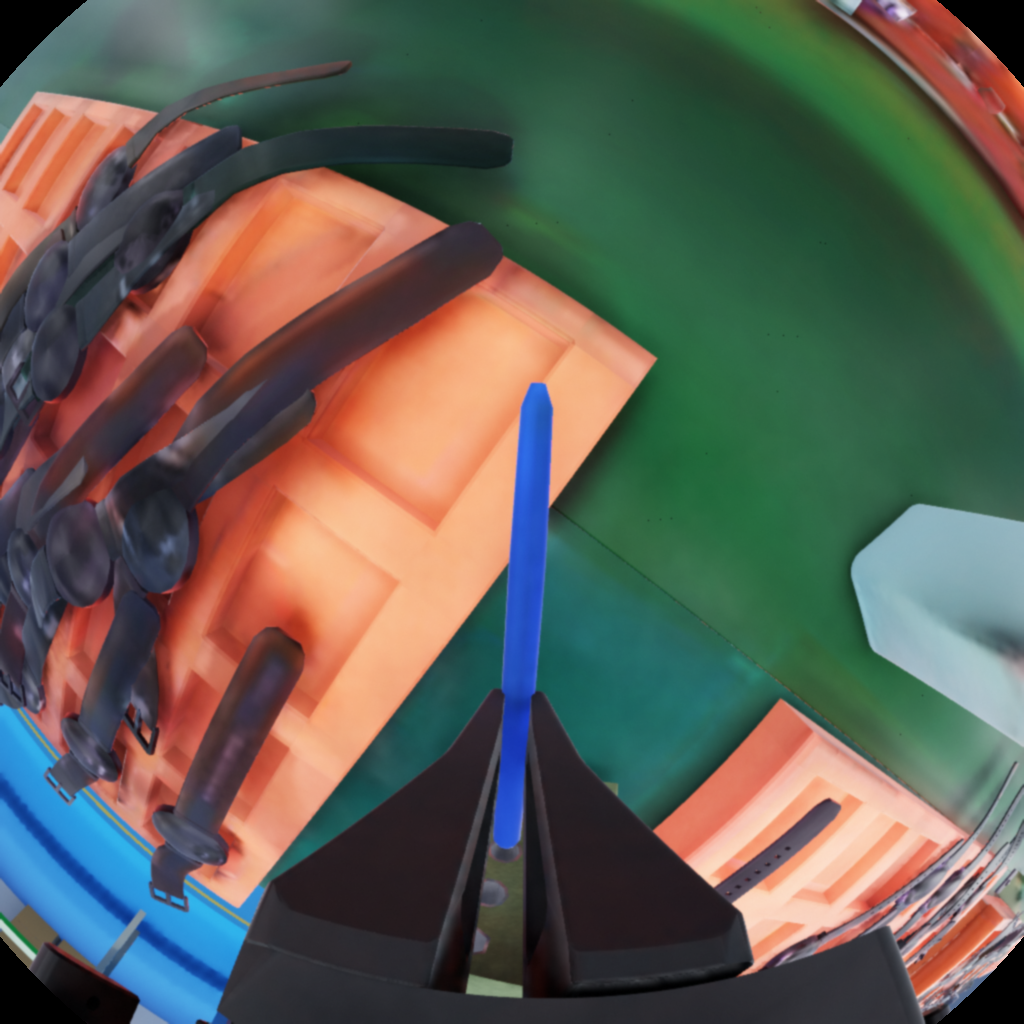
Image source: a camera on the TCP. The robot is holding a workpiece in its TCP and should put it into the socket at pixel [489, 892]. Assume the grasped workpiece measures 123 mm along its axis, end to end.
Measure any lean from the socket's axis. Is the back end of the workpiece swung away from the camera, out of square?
No
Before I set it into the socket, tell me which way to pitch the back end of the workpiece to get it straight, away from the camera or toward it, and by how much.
Away from the camera by 1.5°
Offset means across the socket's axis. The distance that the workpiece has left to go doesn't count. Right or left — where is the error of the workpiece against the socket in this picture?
Right
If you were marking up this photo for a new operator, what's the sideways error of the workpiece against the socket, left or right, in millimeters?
Right, 3.4 mm
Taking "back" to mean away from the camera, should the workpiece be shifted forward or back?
forward
